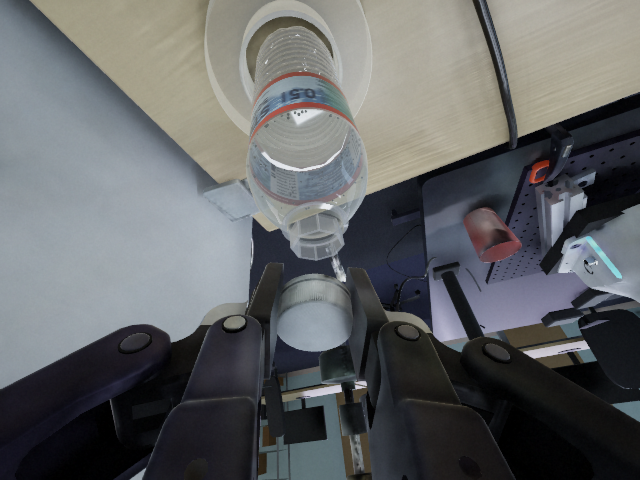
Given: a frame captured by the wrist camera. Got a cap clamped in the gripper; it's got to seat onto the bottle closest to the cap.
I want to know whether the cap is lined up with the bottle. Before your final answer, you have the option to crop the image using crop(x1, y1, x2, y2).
crop(250, 210, 410, 370)
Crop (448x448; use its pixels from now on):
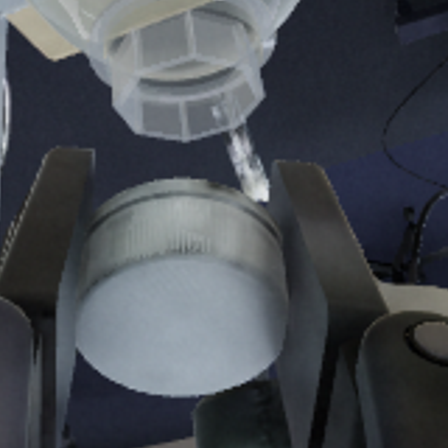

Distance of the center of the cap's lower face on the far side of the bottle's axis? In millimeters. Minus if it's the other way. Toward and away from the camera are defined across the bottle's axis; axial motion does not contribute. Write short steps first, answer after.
Leading end at (181, 258), bottle at (189, 101)
Gap along the axis ≈ 23.9 mm
Pushed straight on, it lands at (166, 114)
Its miss has a component of 10.0 px further from the camera
Scale that way ≈ 3.64 px/mm
Offset = 10.0 / 3.64 = 2.7 mm
=> 2.7

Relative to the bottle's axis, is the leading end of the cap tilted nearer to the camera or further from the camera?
further

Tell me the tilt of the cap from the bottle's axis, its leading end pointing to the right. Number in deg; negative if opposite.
4

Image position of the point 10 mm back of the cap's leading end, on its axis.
(181, 317)

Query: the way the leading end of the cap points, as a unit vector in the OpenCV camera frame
[-0.02, -0.53, 0.85]
